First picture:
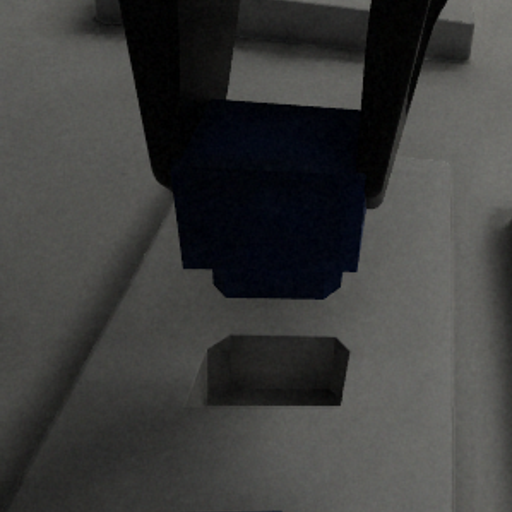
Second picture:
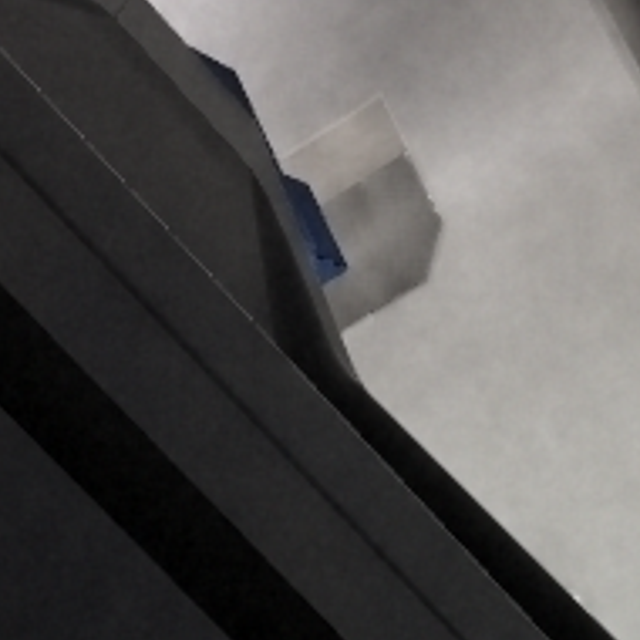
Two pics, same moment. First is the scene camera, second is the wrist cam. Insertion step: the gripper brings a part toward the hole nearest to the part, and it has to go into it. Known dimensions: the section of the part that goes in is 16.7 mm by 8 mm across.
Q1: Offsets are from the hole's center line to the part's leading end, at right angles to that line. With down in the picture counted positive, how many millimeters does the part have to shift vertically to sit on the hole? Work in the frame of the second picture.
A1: -3 mm

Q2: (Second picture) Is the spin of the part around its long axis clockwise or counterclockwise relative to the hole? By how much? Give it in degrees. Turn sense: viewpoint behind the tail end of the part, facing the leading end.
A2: 1° counterclockwise

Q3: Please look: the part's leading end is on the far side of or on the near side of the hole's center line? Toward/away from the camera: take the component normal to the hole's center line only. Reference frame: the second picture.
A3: near side

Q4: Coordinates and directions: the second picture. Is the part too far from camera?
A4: No

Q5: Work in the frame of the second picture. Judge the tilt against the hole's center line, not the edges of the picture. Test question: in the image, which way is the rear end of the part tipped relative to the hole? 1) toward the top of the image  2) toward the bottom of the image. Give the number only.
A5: 1

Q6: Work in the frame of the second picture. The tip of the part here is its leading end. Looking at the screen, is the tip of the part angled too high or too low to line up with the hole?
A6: Too low

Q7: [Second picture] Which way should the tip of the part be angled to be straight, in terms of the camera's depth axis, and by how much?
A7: Away from the camera, 4°

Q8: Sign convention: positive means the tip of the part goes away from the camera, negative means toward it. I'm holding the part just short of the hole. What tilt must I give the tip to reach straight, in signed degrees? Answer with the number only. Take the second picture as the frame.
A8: 4
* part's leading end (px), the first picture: (280, 275)
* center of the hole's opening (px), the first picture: (274, 369)
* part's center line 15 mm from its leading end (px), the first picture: (280, 199)
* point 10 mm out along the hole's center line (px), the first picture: (276, 319)
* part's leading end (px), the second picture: (206, 285)
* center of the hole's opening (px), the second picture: (285, 259)
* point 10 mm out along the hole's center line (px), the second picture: (211, 240)
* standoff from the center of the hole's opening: 14 mm
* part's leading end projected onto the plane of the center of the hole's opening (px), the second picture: (315, 310)
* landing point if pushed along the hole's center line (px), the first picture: (278, 346)
